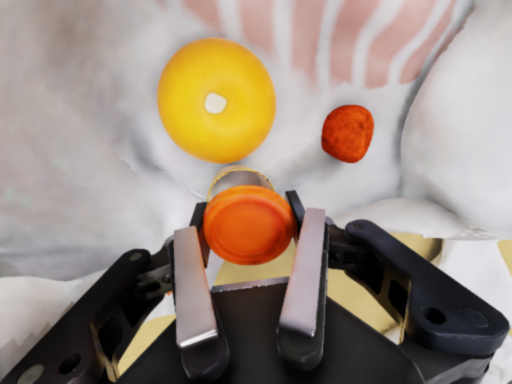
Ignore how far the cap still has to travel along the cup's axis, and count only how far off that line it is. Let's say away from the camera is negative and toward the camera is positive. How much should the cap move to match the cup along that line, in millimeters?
+4.6 mm

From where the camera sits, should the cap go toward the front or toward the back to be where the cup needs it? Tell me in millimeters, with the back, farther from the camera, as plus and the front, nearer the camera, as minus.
-4.6 mm

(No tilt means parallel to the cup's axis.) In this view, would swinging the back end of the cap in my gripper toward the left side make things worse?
Yes

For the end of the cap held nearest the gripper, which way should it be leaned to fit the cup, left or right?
right
